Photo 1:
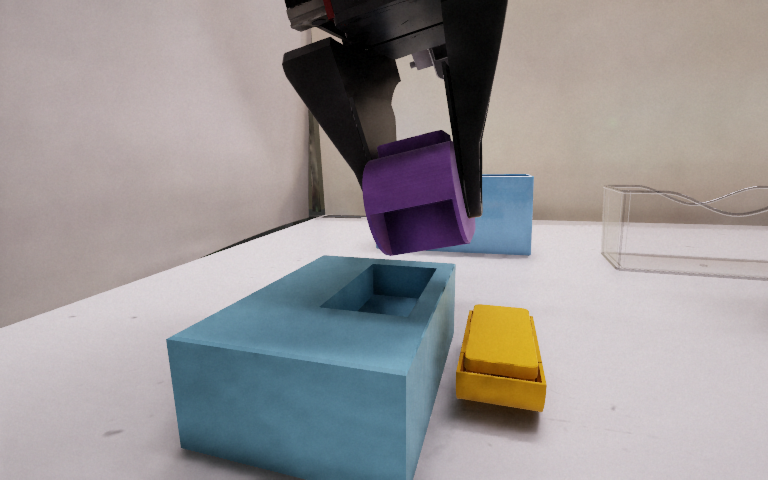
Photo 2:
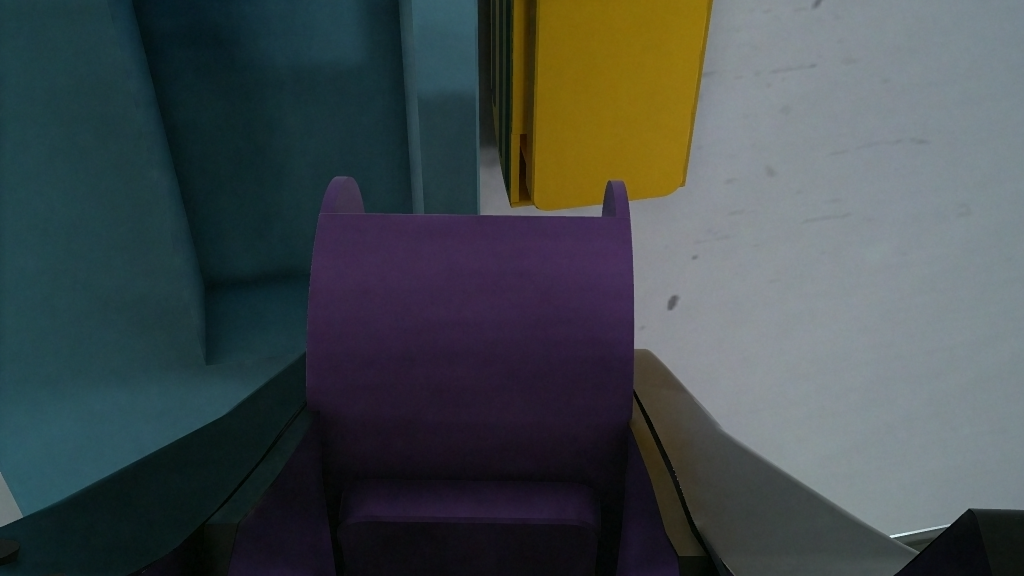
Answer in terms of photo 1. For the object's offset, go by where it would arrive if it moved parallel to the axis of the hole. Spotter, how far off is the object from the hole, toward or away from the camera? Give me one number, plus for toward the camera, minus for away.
+10 mm
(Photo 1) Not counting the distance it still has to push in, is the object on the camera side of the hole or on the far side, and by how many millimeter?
On the camera side, 10 mm.
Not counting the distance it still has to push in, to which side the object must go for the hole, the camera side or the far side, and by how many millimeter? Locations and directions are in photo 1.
To the far side, 10 mm.
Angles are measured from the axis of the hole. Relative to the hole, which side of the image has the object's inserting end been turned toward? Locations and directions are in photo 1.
Right
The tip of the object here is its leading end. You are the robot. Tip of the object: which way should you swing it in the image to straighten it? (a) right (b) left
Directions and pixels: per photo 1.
b
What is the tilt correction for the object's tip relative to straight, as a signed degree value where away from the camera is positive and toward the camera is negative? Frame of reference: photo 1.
+4°
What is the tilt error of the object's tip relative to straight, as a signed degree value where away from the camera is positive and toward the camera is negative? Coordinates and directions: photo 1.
-4°
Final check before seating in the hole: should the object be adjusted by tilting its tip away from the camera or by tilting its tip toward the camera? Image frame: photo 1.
It should be adjusted by tilting its tip 4° away from the camera.
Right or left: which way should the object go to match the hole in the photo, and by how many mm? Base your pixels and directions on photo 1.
Left, 21 mm
